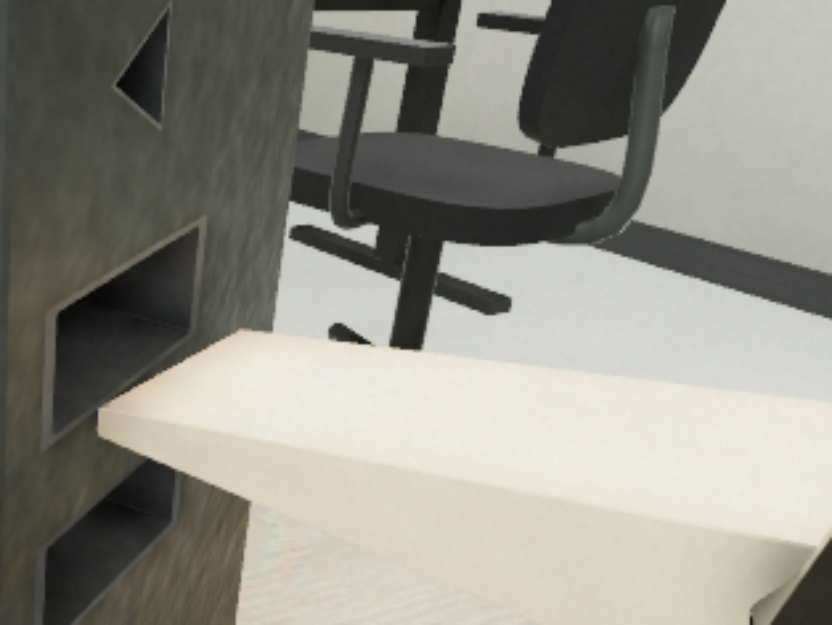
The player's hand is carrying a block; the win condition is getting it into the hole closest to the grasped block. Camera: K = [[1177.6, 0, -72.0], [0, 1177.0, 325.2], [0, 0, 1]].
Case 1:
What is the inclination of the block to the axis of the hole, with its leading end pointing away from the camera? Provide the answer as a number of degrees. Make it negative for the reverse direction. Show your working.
If it were straight, the block would be seen about 69° from end-on
It's seen about 58° from end-on
Its back end leans 69 - 58 = 11° nearer to the camera, so its leading end points further from the camera
Answer: 11
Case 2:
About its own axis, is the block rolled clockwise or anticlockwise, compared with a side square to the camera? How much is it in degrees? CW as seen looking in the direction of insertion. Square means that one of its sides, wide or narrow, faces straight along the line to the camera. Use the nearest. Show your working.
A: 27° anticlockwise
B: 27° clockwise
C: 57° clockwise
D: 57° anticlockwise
Across its leading end, its midline runs from (169, 362) to (170, 393)
Square to the camera, that would run from (173, 362) to (165, 394)
So it's rolled about 27° anticlockwise
Answer: A
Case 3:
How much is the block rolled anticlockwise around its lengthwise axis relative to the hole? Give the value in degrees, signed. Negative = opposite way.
-1
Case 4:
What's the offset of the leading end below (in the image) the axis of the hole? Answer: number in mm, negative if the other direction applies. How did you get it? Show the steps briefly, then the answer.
Leading end at (169, 378), hole at (130, 323)
Gap along the axis ≈ 5.1 mm
Pushed straight in, it lands at (130, 366)
Its miss has a component of 41.8 px toward the bottom of the picture
Scale that way ≈ 8.49 px/mm
Offset = 41.8 / 8.49 = 4.9 mm
Answer: 4.9
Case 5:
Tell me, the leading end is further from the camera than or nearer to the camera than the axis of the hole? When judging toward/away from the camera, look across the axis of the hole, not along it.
Further
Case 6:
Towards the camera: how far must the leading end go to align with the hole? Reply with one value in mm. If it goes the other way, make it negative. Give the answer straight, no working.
3.4
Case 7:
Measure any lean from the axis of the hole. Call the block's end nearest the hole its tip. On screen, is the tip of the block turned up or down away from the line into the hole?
down
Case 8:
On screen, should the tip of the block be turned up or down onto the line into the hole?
up
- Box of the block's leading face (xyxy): [91, 327, 237, 436]
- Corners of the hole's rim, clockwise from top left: (56, 312), (199, 224), (189, 332), (51, 437)
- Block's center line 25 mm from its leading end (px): (374, 430)
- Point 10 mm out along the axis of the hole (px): (210, 345)
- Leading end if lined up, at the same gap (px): (170, 334)
